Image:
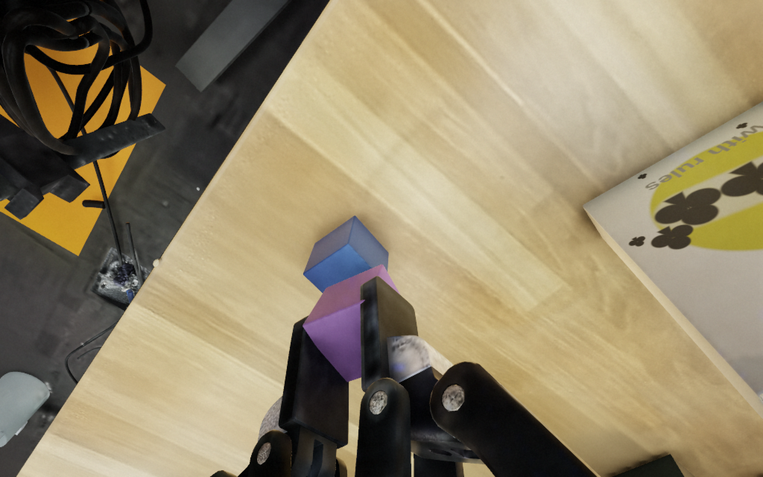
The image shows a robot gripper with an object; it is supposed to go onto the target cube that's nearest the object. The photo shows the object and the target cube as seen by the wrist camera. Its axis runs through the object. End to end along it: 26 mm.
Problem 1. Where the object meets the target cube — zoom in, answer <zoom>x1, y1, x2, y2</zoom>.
<zoom>240, 180, 470, 410</zoom>
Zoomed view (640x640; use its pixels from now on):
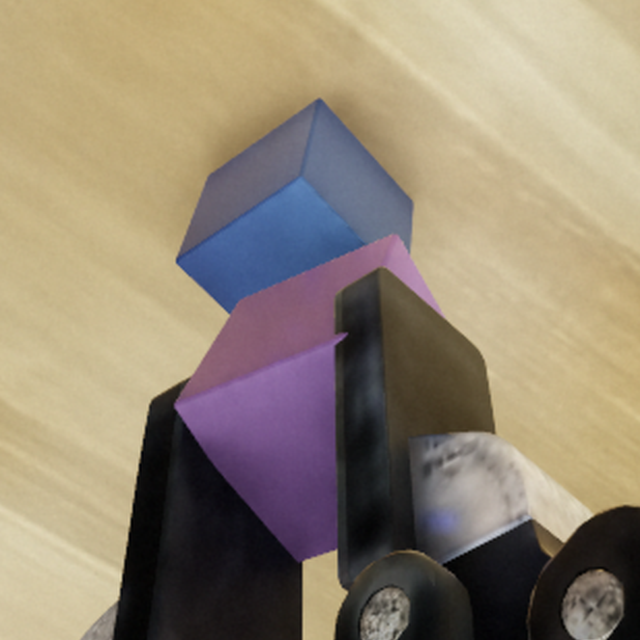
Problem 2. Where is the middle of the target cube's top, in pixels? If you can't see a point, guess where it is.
(291, 278)
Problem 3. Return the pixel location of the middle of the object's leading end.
(361, 342)
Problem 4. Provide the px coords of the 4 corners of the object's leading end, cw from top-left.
(237, 299), (397, 230), (486, 386), (328, 443)
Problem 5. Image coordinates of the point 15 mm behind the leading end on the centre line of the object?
(337, 405)
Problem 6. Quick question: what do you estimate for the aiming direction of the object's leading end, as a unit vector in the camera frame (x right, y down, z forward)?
[0.17, -0.37, 0.91]
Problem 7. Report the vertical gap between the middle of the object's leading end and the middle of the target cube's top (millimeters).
15.6
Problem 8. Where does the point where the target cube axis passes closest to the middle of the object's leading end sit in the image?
(276, 345)
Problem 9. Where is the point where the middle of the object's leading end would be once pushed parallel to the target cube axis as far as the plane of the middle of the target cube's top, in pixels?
(369, 274)
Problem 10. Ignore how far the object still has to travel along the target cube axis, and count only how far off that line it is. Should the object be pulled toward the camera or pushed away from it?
pushed
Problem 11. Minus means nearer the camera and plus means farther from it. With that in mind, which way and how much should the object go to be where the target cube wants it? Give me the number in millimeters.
+3.0 mm
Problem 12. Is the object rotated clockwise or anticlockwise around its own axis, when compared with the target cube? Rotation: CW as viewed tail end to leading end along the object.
clockwise
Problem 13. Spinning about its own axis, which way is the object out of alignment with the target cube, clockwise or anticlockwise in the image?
It's out clockwise.
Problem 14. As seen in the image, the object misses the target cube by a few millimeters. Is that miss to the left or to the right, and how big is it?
To the right, 11.4 mm
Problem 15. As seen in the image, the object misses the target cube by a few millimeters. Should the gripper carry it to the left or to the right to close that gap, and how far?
To the left, 11.4 mm
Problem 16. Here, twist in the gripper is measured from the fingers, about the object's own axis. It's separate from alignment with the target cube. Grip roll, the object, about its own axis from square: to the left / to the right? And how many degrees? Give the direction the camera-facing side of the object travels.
8° right
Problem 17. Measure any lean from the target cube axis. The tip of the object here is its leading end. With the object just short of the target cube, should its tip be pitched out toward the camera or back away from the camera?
Out toward the camera
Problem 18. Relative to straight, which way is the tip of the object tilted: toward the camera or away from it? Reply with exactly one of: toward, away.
away
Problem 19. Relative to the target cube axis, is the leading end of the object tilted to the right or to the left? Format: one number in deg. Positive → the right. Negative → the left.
8
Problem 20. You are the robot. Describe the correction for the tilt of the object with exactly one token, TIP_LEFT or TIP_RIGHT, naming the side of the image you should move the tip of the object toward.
TIP_LEFT
